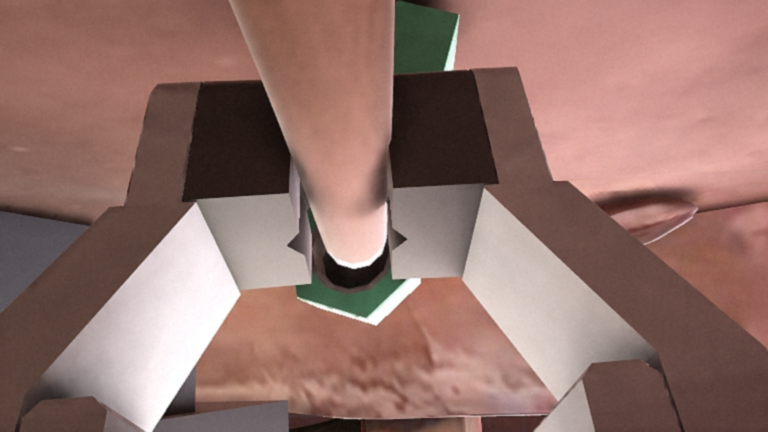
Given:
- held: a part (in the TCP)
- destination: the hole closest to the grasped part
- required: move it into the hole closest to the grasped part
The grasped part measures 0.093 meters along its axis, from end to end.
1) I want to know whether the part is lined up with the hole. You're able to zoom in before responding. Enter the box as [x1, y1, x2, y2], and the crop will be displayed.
[240, 90, 500, 350]
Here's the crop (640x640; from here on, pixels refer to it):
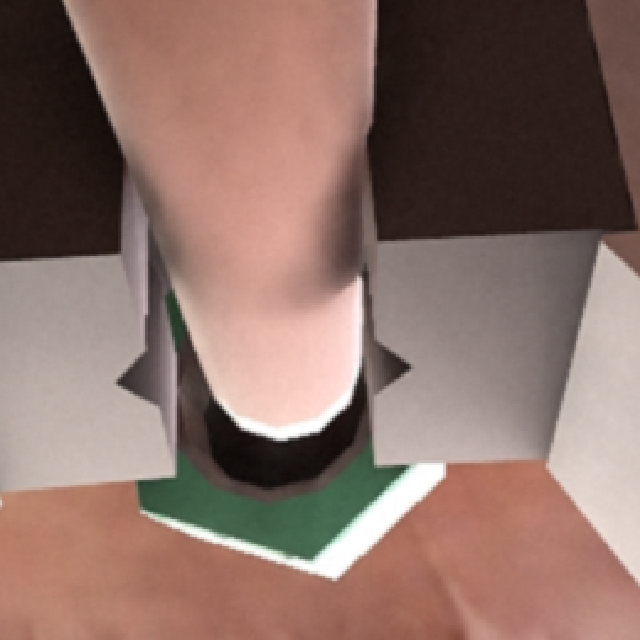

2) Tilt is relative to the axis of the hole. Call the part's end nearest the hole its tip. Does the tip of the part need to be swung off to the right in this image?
Yes.

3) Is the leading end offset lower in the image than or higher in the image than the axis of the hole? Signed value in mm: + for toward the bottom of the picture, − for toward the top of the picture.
1.2

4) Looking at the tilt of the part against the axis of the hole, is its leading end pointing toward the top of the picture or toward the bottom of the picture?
up

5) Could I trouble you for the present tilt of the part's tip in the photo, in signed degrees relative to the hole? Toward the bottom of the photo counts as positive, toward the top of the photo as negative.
-5°
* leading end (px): [284, 360]
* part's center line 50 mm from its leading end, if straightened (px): [146, 120]
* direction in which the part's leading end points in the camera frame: [-0.02, 0.15, 0.99]
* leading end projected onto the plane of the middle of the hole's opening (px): [307, 401]
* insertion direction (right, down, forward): [0.07, 0.23, 0.97]
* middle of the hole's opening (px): [272, 388]
